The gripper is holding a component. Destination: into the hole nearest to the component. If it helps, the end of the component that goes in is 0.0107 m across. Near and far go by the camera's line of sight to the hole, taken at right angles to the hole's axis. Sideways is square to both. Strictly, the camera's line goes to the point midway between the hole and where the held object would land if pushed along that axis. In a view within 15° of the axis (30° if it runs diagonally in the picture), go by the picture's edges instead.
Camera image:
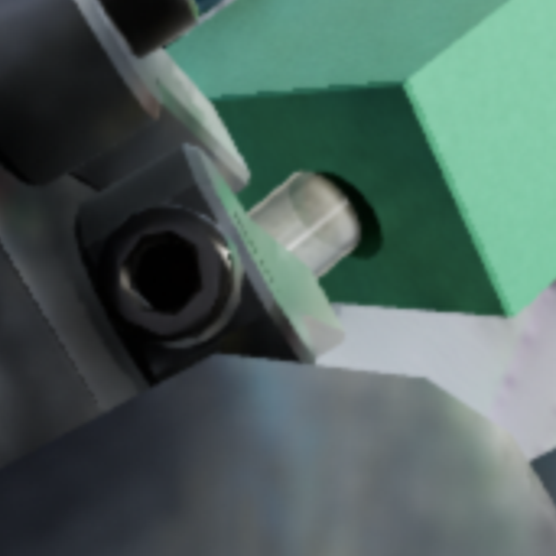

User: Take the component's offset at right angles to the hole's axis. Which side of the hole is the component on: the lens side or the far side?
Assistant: the lens side
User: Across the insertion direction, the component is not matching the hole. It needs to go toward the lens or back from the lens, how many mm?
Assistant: Back from the lens, 2.1 mm.
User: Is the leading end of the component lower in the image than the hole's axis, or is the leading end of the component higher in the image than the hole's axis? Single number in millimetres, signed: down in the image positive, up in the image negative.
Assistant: -1.8
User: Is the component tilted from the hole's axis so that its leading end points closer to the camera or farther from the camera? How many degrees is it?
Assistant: 0°
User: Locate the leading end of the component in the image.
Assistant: (323, 210)
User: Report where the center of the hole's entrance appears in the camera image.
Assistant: (342, 215)
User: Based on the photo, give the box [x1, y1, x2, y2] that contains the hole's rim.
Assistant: [304, 171, 382, 259]
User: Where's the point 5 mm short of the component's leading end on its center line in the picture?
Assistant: (295, 235)
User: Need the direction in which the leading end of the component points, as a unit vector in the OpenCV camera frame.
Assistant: [0.69, -0.57, 0.45]
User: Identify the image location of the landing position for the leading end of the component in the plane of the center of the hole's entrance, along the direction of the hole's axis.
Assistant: (340, 197)
